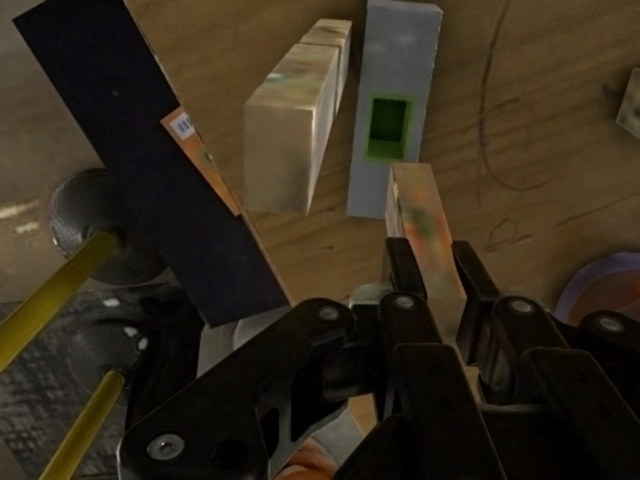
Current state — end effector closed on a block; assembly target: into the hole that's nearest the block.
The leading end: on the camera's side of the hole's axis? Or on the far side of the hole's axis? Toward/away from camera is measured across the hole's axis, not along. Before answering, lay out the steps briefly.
Leading end at (406, 189), hole at (388, 129)
Gap along the axis ≈ 30.7 mm
Pushed straight in, it lands at (403, 162)
Its miss has a component of 34.7 px away from the camera
Scale that way ≈ 2.17 px/mm
Offset = 34.7 / 2.17 = 16.0 mm
Final answer: far side
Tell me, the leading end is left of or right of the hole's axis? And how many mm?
right, 4.7 mm
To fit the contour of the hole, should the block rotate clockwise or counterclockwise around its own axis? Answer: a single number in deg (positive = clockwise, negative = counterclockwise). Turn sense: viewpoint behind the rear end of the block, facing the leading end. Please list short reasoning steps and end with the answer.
Across its leading end, its midline runs from (387, 189) to (425, 190)
Matched to the hole, that would run from (387, 188) to (425, 190)
So it's rolled about 2° counterclockwise
Final answer: 2
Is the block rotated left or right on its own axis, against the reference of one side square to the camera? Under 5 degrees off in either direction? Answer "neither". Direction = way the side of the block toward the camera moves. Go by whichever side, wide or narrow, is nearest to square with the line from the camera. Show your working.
Across its leading end, its midline runs from (387, 189) to (425, 190)
Square to the camera, that would run from (387, 193) to (425, 186)
So it's rolled about 15° right
Final answer: right
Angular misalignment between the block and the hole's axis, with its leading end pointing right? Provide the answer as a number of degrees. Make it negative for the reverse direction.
-2
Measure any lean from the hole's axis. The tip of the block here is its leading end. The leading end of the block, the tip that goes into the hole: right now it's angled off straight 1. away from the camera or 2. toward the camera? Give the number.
2
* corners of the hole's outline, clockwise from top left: (373, 97), (411, 101), (403, 159), (366, 156)
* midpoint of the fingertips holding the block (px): (422, 266)
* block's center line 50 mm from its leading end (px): (421, 272)
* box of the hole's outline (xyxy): [366, 97, 411, 159]
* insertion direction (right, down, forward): [0.09, -0.48, 0.87]
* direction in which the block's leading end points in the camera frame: [0.03, -0.61, 0.79]
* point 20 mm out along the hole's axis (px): (389, 144)
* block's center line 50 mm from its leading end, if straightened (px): (414, 252)
